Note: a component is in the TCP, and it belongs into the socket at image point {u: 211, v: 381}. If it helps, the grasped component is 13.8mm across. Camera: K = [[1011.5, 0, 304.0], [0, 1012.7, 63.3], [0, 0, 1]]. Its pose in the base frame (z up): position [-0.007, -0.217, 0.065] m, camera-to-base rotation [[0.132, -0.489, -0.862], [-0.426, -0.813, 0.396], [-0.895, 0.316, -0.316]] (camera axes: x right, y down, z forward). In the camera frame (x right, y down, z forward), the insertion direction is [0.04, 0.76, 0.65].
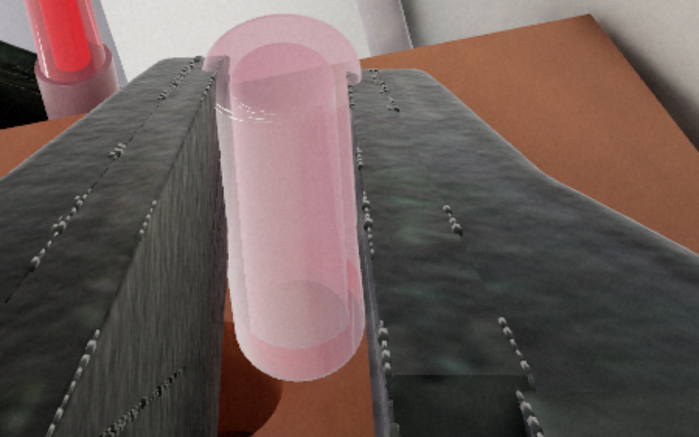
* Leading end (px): (299, 322)
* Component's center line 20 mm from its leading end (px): (291, 207)
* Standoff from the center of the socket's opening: 4 mm
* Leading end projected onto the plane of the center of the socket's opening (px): (301, 342)
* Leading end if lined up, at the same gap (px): (208, 362)
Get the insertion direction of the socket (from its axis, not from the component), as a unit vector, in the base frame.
[-0.93, -0.38, 0.00]
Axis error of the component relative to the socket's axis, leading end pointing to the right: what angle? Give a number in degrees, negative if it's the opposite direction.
0.5
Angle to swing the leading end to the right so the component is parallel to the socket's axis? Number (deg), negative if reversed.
-0.5
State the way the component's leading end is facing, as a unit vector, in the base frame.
[-0.95, -0.32, -0.03]
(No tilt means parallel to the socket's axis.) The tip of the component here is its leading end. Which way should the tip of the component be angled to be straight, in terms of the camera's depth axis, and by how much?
Toward the camera, 3.8°
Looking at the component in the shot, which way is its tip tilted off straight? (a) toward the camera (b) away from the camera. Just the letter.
b
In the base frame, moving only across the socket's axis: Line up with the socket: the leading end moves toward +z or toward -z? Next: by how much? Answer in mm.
+z, 10 mm
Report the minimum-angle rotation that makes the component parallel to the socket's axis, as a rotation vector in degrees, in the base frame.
[-1, 2, 3]
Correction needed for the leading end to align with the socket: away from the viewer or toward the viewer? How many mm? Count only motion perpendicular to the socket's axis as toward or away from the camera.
Toward, 3 mm
